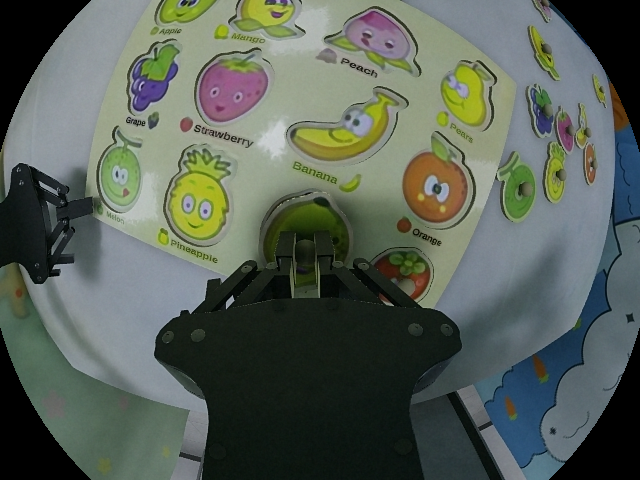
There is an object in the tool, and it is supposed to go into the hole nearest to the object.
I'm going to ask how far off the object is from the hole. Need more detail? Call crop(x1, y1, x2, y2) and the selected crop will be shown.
crop(200, 170, 390, 360)
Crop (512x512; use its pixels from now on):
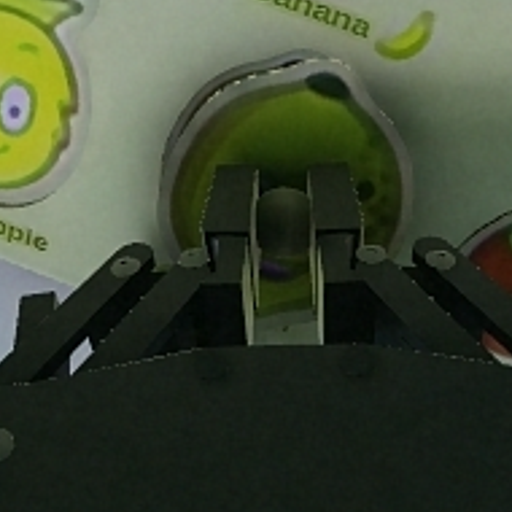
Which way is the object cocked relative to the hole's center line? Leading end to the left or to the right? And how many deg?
0°
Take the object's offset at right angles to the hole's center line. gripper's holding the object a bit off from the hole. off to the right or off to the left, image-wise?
to the right
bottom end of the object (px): [285, 201]
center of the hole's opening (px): [272, 180]
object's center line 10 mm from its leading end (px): [285, 220]
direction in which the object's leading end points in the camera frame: [-0.06, -0.33, 0.94]
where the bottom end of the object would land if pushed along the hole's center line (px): [285, 177]
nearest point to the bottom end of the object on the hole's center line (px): [270, 204]
